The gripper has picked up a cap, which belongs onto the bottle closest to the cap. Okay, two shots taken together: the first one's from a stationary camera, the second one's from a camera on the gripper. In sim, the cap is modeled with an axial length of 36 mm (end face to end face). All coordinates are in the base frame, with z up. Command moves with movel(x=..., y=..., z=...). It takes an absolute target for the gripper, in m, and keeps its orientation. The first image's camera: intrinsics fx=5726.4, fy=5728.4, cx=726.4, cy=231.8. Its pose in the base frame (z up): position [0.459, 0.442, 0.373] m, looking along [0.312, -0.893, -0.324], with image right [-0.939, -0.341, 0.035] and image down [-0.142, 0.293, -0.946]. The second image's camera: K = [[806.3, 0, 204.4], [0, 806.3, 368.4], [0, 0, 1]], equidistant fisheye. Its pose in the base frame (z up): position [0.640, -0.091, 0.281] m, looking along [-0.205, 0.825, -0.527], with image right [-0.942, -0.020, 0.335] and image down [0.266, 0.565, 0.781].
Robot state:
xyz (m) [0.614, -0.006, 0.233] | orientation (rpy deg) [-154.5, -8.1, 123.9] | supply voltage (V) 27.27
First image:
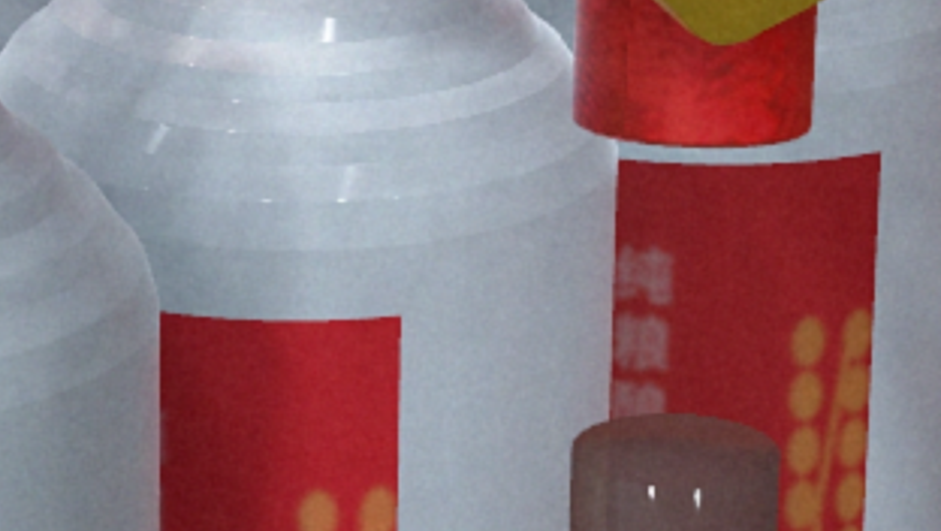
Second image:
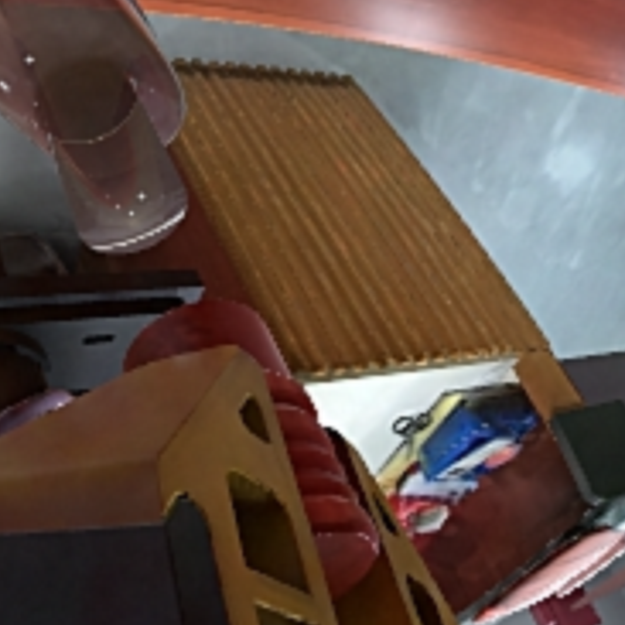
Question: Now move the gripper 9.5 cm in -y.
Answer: movel(x=0.614, y=-0.101, z=0.233)

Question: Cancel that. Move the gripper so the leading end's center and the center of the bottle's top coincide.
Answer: movel(x=0.614, y=-0.006, z=0.203)
